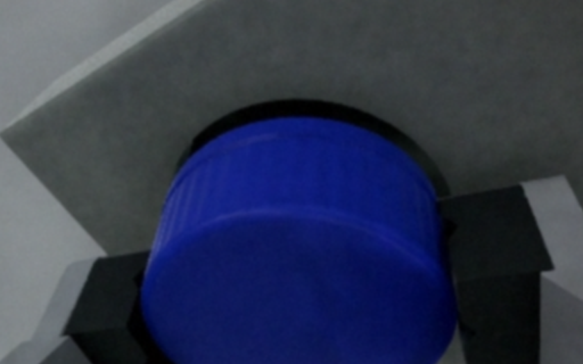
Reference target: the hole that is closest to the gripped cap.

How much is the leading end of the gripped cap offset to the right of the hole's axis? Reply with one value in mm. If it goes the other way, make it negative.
-0.6
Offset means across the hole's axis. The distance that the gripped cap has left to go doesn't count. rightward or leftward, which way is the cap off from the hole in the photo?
leftward
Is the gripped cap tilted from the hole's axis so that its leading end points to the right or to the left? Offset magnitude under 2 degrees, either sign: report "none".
Left
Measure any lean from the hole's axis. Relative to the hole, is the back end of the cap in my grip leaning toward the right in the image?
Yes
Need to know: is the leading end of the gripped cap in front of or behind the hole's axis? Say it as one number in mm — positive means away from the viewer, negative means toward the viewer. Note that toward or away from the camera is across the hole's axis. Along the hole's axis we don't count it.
-2.8
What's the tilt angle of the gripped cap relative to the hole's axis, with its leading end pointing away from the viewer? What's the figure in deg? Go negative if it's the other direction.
-1
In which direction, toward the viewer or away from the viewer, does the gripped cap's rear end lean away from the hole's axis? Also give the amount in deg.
Away, 1 degree
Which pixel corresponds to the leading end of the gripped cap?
[298, 235]
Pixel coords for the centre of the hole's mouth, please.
[304, 230]
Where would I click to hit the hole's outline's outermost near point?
[338, 102]
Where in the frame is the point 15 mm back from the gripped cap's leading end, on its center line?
[293, 312]
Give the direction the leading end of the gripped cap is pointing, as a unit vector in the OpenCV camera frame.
[0.13, -0.69, 0.72]
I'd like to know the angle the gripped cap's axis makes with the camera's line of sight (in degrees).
42 degrees
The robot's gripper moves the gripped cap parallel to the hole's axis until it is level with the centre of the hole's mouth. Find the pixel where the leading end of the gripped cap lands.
[304, 215]
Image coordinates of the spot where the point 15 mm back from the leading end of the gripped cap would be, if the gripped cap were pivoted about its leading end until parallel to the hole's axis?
[279, 308]
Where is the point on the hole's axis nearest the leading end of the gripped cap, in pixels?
[299, 249]
